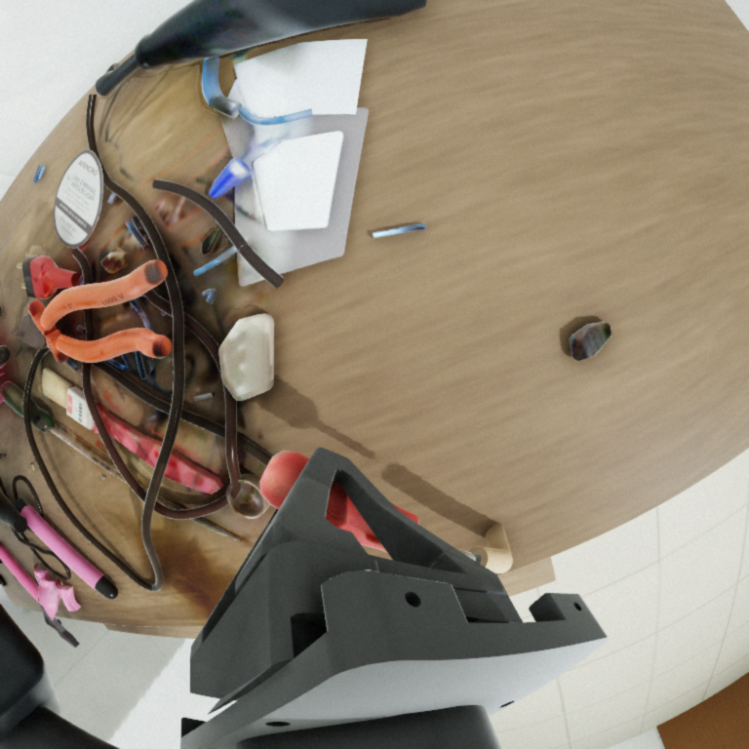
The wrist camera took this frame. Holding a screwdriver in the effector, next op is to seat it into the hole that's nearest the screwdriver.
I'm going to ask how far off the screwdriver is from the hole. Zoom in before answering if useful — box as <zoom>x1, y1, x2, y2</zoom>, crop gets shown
<zoom>430, 510, 530, 610</zoom>
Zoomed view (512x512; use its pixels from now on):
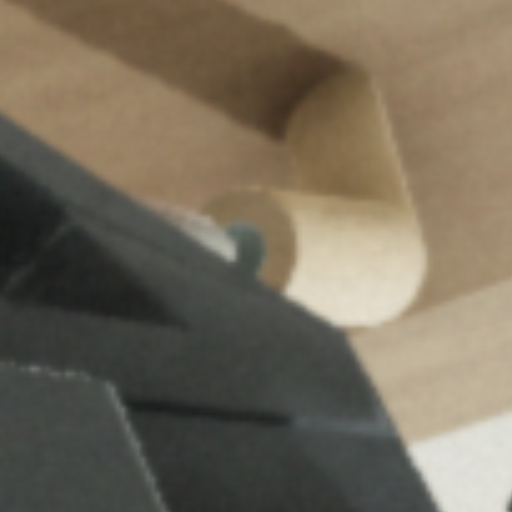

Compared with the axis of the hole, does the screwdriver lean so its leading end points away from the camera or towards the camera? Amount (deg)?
Can't tell exactly from this view: probably between 51° towards and 12° towards. I'd look again from closer, or from another side.

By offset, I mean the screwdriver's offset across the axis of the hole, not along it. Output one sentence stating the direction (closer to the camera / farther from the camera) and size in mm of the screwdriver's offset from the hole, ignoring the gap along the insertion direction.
The screwdriver is 3 mm closer to the camera.

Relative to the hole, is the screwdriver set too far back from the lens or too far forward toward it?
Too far forward toward the lens, 3 mm.
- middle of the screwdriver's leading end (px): x=230, y=255
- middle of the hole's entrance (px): x=238, y=254
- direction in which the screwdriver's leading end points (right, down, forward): [0.86, 0.48, 0.16]
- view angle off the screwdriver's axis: 54°
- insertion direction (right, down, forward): [0.73, 0.41, 0.54]
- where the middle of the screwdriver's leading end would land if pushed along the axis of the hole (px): x=264, y=258
